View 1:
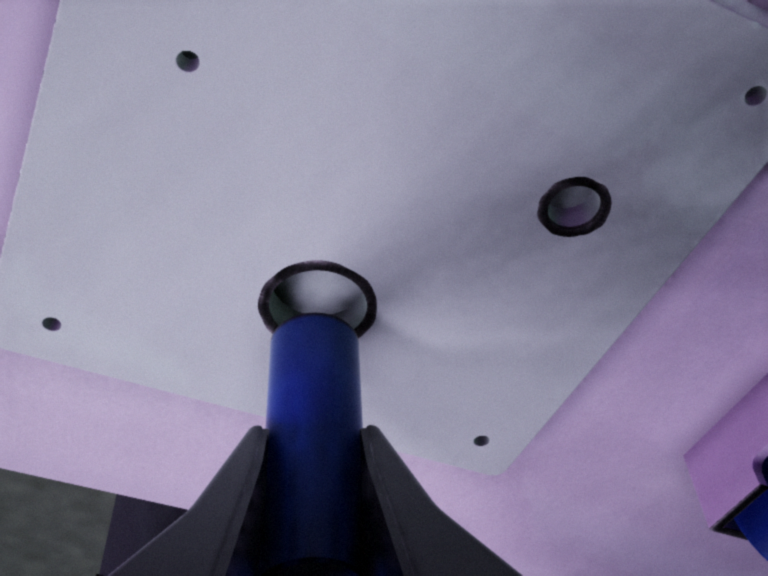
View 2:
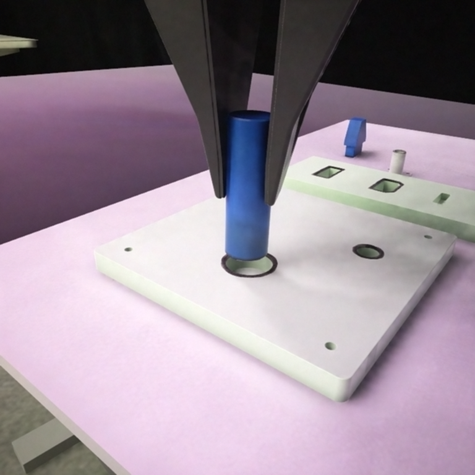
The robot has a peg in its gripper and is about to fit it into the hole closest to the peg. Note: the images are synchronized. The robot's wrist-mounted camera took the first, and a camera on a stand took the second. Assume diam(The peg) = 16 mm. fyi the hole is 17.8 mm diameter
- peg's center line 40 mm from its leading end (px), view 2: (251, 145)
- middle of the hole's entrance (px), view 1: (318, 308)
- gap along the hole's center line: 6 mm
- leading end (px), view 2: (246, 251)
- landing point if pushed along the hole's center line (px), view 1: (315, 319)
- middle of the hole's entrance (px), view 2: (249, 262)
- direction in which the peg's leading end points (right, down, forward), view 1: [-0.05, -0.65, 0.76]
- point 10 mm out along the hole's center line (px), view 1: (317, 346)
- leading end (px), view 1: (314, 343)
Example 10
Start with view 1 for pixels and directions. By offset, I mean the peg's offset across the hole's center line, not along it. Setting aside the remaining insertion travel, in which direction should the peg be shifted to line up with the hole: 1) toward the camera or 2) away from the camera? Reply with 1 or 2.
1
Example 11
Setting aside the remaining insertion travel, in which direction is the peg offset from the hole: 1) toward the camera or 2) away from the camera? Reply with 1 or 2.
2
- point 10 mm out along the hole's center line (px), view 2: (249, 239)
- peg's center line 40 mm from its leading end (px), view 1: (313, 531)
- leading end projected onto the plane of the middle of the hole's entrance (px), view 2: (245, 266)
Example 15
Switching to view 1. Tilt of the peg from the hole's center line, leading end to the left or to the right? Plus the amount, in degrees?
left, 1 degree
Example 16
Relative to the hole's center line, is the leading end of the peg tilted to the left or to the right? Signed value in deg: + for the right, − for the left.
-1
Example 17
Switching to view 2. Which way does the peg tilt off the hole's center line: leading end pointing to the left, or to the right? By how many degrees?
left, 1 degree
